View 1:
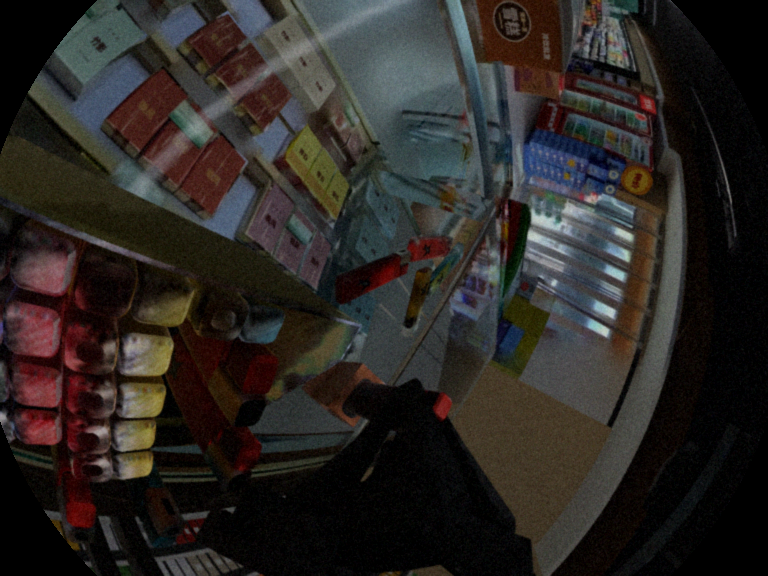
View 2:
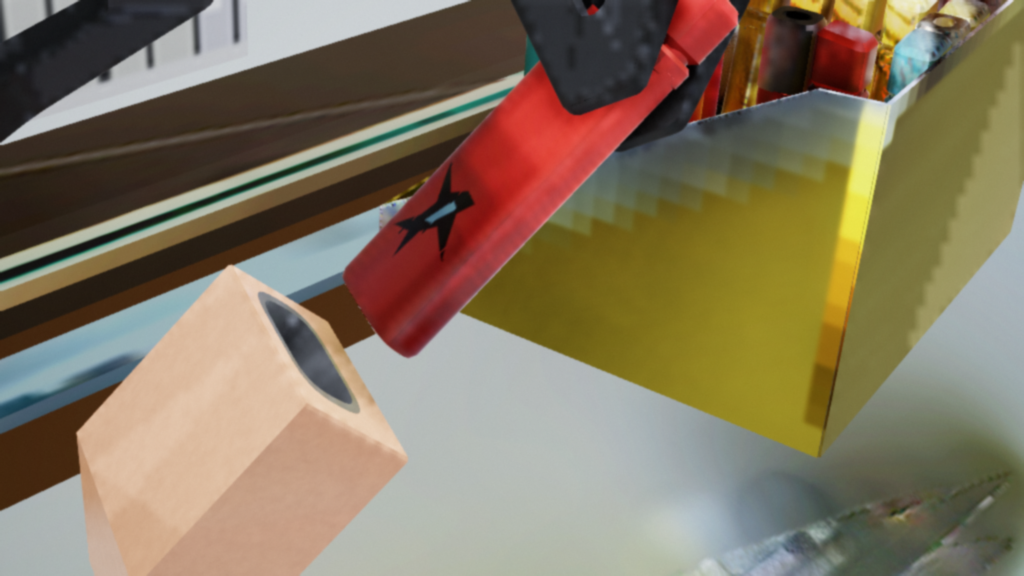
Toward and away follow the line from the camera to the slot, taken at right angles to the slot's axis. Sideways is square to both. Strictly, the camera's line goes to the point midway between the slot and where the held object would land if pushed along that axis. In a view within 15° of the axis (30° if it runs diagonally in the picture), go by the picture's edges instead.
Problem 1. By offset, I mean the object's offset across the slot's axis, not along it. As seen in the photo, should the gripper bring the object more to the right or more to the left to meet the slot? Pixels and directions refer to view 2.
It should bring it more to the left.
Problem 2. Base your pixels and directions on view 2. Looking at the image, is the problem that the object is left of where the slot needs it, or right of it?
It's right of it.
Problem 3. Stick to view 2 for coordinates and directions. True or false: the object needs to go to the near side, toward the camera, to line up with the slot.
True
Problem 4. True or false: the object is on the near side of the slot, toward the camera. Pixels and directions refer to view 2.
False
